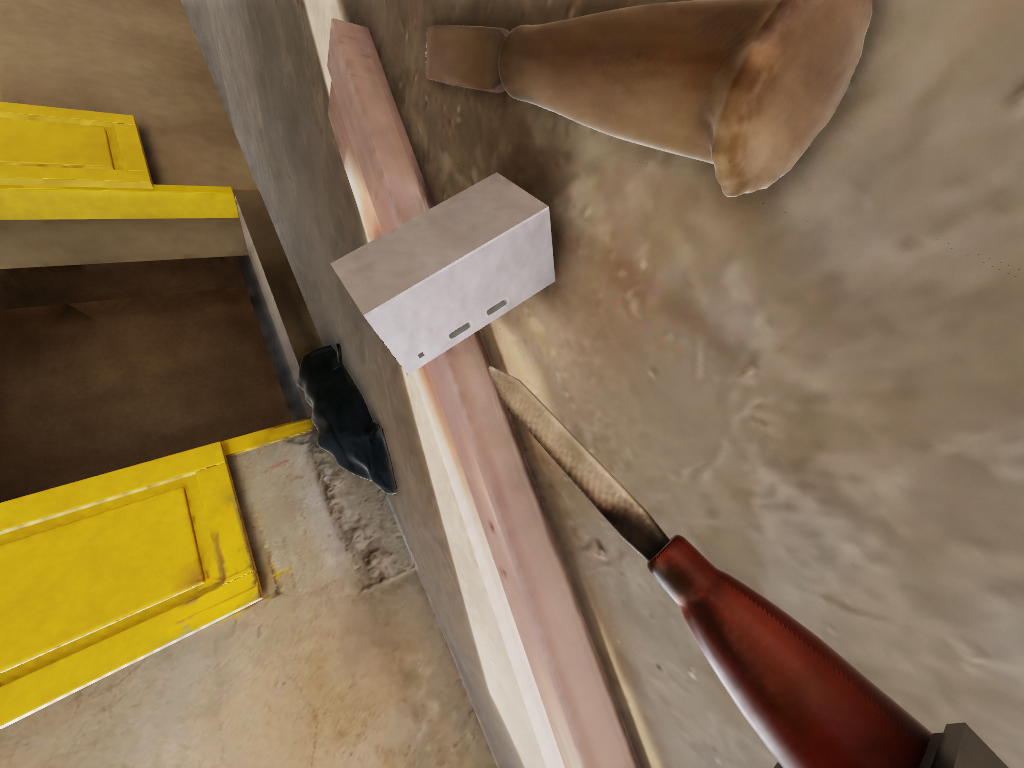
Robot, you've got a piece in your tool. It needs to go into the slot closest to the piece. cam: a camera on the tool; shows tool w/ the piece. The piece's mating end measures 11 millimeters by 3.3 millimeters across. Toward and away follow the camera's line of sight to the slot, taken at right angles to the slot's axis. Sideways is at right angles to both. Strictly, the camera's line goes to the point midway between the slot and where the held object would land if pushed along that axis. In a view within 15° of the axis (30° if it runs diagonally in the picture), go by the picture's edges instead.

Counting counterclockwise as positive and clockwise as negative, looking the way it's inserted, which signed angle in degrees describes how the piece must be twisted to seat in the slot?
-11°
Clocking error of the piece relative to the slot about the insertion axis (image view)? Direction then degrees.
CCW 11 deg
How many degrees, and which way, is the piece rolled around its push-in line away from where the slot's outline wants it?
11° counterclockwise.
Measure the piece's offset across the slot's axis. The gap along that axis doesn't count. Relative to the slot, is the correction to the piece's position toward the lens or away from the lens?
Away from the lens
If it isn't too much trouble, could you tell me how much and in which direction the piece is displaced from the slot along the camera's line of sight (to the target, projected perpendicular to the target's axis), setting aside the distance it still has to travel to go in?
4.2 mm toward the camera
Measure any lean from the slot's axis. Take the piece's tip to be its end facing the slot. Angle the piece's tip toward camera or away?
away
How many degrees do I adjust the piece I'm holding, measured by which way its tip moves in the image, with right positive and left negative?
2°
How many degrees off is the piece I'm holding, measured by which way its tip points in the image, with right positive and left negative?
-2°
